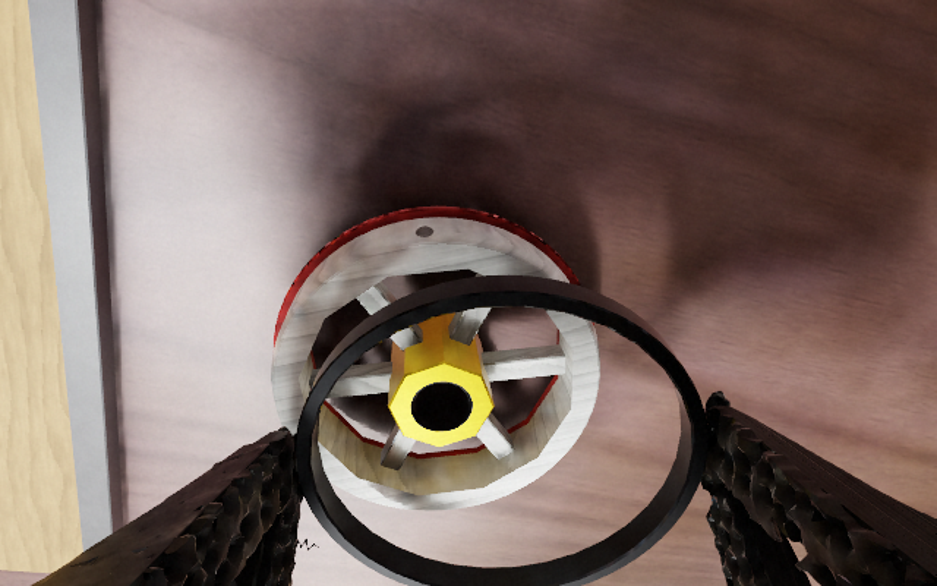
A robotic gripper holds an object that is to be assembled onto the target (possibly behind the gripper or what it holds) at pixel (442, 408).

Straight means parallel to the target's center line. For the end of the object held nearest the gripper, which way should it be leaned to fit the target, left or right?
right
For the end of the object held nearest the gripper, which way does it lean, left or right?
left
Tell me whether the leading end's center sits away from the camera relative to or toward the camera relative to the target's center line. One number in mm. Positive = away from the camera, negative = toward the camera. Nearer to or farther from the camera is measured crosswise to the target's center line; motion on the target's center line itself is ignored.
6.2
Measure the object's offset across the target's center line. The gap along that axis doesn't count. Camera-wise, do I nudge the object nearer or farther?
nearer
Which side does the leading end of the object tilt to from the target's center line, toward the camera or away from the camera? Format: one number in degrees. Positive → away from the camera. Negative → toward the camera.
-1
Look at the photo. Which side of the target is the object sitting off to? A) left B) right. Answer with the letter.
B
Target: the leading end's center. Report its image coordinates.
(499, 449)
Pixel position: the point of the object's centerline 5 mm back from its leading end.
(500, 469)
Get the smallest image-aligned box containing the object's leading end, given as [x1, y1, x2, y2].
[304, 274, 694, 574]
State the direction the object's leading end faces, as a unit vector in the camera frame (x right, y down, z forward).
[-0.01, -0.46, 0.89]
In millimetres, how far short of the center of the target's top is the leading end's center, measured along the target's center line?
6.6 mm
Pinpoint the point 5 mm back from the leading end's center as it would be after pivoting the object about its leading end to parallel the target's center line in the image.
(503, 468)
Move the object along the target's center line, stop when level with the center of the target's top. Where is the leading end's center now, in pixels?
(494, 425)
